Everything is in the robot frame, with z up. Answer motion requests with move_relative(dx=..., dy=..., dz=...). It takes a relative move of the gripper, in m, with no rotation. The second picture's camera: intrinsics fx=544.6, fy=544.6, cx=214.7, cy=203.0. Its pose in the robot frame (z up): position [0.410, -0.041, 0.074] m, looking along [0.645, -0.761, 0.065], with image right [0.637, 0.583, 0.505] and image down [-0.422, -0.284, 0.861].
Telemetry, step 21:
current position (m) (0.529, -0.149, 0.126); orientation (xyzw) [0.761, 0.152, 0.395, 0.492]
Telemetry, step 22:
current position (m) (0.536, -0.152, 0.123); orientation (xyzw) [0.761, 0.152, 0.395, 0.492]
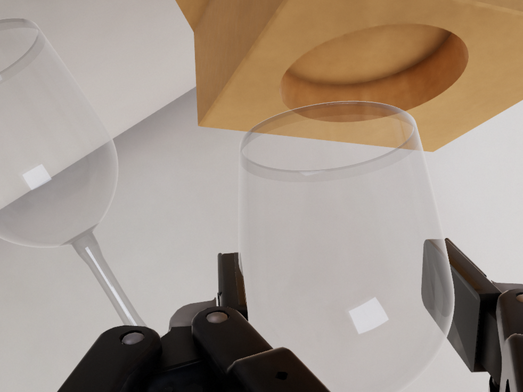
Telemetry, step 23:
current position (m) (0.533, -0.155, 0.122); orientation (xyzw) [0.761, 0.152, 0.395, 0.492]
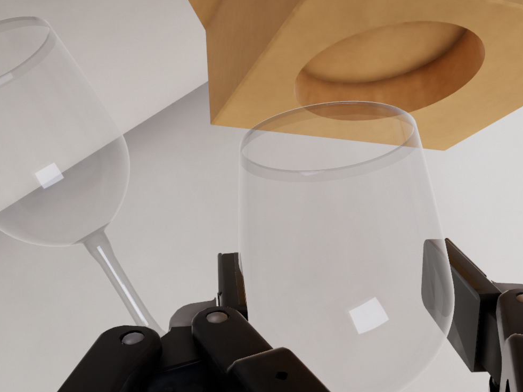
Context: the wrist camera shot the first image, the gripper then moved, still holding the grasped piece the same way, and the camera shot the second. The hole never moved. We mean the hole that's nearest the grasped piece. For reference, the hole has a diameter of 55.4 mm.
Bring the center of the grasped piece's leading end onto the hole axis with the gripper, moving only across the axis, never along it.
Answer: move_relative(dx=0.011, dy=0.015, dz=0.008)
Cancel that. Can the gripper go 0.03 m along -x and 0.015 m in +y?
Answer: move_relative(dx=-0.030, dy=0.015, dz=0.000)
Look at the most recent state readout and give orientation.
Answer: [0.761, 0.152, 0.395, 0.492]
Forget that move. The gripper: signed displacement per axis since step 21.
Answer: (0.004, -0.006, -0.004)
